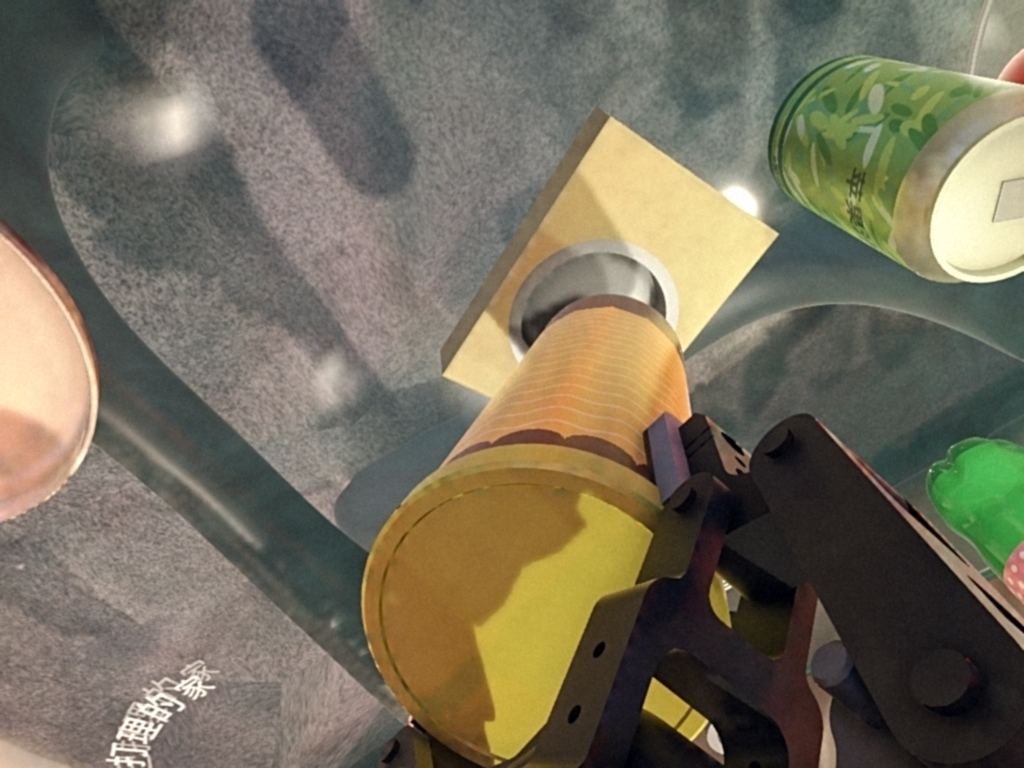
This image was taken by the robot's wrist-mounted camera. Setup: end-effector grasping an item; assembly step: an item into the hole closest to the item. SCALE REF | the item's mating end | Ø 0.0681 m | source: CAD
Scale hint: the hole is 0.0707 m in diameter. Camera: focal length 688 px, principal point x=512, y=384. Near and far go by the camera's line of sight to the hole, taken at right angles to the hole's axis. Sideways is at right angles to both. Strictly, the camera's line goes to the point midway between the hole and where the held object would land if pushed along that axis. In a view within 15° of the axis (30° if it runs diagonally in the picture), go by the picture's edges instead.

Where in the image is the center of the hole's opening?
x=594, y=322
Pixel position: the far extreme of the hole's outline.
x=622, y=377
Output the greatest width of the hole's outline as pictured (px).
149 px
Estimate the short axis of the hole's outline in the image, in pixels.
129 px
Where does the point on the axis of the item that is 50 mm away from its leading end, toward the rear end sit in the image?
x=599, y=399
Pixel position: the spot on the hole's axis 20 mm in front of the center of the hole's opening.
x=604, y=342
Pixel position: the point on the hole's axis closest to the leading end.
x=605, y=342
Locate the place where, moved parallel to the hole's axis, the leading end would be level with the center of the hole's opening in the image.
x=597, y=345
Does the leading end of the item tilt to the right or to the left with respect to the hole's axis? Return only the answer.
Right
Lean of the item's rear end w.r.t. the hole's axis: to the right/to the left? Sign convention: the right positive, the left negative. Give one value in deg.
-10
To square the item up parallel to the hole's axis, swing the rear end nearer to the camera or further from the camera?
Further
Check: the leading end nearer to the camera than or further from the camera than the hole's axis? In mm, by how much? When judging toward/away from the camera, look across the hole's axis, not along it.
Further, 12.2 mm
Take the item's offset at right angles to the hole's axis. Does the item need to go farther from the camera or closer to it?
Closer to the camera, by 12.2 mm.
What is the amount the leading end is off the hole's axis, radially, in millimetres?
12.8 mm
